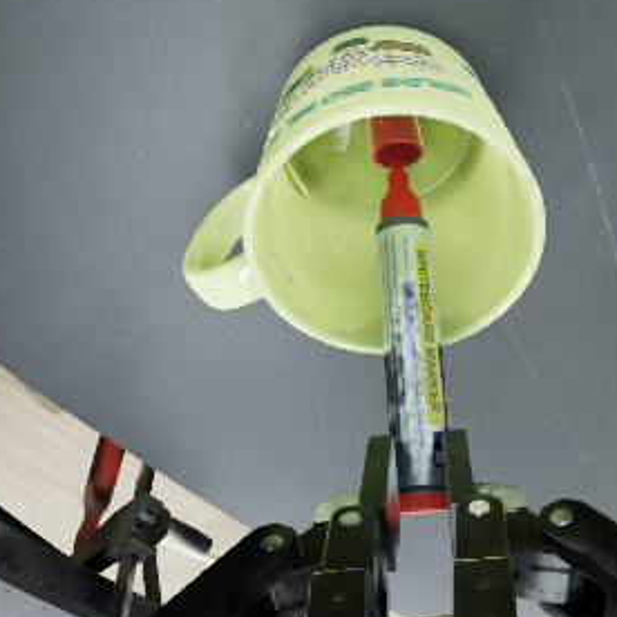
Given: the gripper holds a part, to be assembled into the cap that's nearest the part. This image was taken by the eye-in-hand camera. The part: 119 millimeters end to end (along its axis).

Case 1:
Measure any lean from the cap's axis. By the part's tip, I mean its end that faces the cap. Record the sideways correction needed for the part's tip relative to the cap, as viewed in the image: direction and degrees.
Left, 3°
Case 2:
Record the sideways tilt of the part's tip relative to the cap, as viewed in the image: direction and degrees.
Right, 3°
